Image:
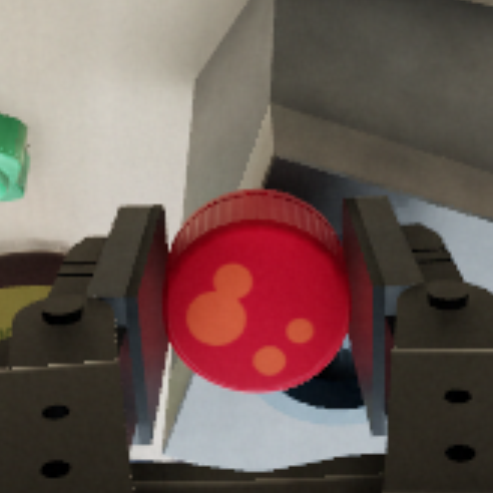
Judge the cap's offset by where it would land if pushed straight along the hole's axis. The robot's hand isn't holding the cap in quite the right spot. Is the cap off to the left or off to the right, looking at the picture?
It's off to the left.

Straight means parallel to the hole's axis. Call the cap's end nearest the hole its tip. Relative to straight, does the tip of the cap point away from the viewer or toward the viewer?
away

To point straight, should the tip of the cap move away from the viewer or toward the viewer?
toward

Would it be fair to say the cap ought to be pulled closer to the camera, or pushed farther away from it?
pushed
